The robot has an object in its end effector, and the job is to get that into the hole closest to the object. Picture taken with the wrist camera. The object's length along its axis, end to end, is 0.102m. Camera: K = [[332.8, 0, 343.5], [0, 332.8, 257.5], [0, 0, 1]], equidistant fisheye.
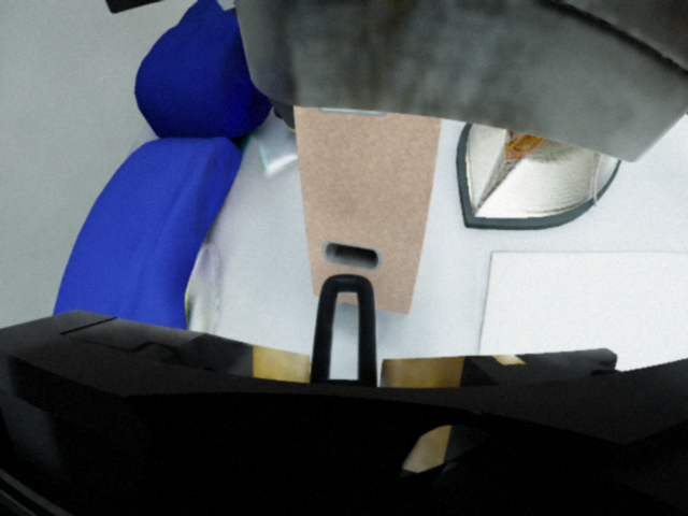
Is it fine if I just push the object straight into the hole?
Not yet. Swing the object's rear end 15 degrees left and 6 degrees towards the camera, pivoting on its leading end. Move the object 1.6 mm left and 6.8 mm away from the camera. Then guide it straight in.
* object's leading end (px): (348, 276)
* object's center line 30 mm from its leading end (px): (344, 354)
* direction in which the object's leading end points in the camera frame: [0.04, -0.79, 0.61]
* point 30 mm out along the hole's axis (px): (329, 311)
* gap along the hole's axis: 17.5 mm
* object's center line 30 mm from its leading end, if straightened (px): (321, 343)
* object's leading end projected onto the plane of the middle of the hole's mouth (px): (359, 246)
